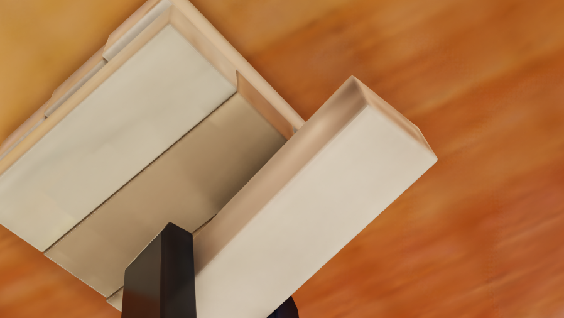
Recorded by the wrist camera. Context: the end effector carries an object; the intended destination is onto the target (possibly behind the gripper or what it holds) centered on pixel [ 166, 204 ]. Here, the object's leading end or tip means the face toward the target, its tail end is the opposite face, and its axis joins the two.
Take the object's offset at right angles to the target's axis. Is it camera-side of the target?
Yes.
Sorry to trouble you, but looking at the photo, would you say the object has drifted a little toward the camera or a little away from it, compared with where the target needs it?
toward
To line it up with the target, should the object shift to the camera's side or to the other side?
the other side
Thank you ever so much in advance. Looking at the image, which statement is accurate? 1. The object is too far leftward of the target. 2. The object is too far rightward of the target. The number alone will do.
2
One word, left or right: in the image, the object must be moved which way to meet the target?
left
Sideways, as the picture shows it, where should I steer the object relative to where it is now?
Further left
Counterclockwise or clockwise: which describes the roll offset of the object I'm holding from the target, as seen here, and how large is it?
Counterclockwise, 8°.
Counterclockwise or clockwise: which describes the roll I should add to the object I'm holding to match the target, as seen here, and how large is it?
Clockwise, 8°.
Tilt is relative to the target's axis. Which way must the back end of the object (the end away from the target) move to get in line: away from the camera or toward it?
Toward it
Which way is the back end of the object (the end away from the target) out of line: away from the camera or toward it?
Away from the camera
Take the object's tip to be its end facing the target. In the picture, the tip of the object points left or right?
left
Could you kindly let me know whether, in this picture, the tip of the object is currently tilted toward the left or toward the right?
The tip is tilted toward the left.
